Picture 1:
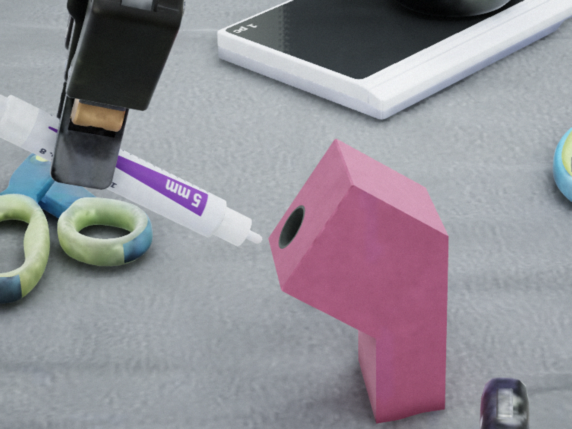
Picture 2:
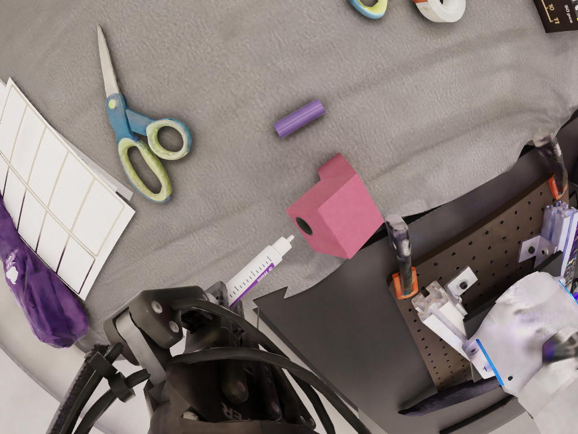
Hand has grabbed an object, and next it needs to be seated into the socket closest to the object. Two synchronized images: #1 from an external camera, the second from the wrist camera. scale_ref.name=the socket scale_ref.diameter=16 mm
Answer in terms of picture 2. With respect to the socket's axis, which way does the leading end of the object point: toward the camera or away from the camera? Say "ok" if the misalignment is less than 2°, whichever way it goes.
ok
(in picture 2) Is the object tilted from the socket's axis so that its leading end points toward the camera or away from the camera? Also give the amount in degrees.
1° toward
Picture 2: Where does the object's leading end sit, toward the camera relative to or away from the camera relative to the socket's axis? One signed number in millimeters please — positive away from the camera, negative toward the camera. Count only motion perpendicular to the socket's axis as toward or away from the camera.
9.8
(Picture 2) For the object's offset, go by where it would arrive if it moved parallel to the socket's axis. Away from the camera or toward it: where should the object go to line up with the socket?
Toward it
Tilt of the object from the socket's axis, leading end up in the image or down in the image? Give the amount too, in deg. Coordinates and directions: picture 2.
1° up
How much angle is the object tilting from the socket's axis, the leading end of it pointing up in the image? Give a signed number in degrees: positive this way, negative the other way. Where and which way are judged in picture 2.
1
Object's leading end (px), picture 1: (261,240)
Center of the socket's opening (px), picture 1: (291,226)
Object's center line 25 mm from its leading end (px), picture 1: (203,212)
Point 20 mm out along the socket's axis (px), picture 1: (246,203)
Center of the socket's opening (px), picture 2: (304,226)
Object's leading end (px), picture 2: (293,235)
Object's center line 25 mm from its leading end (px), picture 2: (270,257)
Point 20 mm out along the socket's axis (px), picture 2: (285,243)
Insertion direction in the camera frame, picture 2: [0.71, -0.62, 0.33]
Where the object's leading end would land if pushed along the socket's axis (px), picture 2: (300,229)
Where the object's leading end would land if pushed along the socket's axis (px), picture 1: (279,250)
